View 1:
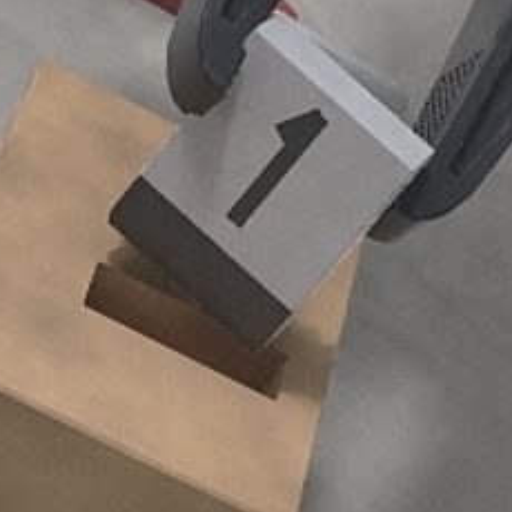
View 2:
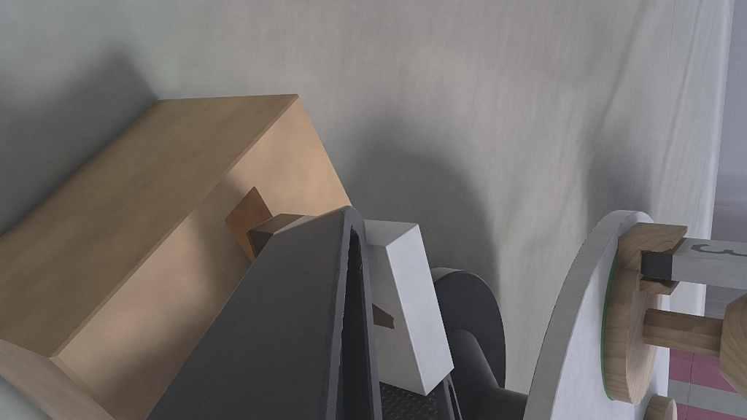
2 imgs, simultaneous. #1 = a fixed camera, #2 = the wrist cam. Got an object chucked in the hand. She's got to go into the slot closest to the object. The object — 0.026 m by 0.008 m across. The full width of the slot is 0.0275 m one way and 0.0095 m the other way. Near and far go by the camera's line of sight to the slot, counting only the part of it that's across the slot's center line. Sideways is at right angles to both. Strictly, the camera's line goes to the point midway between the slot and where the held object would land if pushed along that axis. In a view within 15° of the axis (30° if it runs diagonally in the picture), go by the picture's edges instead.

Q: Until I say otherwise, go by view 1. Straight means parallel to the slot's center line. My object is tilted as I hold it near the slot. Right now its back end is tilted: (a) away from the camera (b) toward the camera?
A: a
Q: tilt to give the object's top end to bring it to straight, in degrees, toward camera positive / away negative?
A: +6.5°
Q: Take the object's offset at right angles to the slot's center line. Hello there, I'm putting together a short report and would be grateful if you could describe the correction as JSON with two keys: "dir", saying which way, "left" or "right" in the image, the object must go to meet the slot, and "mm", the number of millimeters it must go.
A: {"dir": "right", "mm": 3}
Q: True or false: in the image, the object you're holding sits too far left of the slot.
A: True
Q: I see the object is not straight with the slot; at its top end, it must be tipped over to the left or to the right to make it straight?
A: It must be tipped to the left.
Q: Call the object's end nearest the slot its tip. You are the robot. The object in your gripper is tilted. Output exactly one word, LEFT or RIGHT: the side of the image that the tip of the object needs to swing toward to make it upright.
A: RIGHT
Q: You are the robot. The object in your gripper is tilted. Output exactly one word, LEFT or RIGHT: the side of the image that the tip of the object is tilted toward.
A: LEFT
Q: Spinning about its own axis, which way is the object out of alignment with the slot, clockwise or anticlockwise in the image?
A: It's out clockwise.
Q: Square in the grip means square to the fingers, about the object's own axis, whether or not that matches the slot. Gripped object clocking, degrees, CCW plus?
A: -17.2°
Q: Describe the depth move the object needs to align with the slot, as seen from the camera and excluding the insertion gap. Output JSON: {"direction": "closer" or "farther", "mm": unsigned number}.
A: {"direction": "closer", "mm": 4}
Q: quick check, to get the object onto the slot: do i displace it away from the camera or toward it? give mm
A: toward the camera, 4 mm
